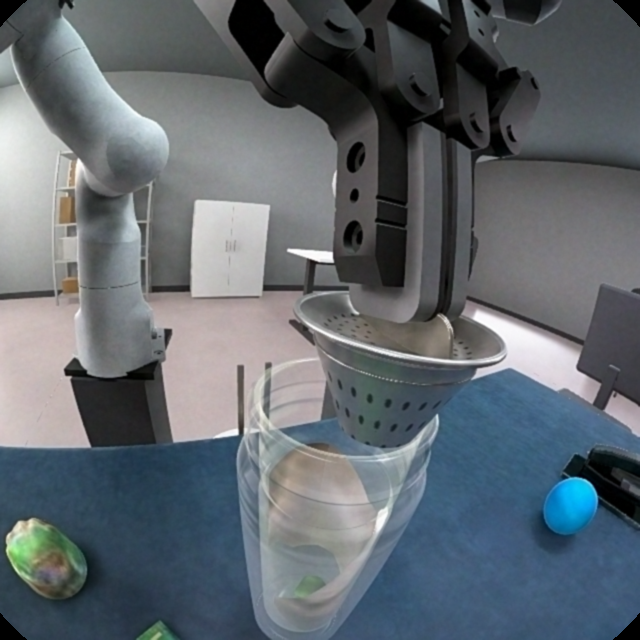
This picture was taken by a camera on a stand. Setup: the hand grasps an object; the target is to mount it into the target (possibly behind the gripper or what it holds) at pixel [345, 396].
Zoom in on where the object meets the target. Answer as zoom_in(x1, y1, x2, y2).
zoom_in(170, 250, 560, 640)
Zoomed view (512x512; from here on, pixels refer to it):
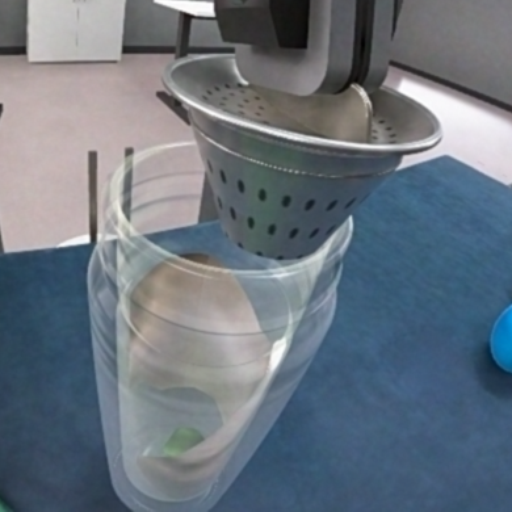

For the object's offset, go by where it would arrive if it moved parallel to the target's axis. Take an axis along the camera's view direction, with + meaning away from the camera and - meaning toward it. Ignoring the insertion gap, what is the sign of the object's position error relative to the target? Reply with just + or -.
-

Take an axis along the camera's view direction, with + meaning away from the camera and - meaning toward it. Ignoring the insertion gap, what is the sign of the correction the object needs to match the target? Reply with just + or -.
+

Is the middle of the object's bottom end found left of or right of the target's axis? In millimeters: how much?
Right, 9.7 mm

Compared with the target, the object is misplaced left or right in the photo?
Right

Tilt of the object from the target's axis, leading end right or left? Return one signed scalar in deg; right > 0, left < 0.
-1
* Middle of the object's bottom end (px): (272, 226)
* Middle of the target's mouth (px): (230, 191)
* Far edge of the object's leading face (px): (275, 198)
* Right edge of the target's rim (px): (339, 212)
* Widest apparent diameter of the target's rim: 224 px
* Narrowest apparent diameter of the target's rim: 120 px
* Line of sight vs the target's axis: 59°
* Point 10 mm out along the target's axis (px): (238, 151)
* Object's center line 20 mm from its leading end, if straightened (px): (295, 128)
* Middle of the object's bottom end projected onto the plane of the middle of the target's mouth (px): (270, 233)
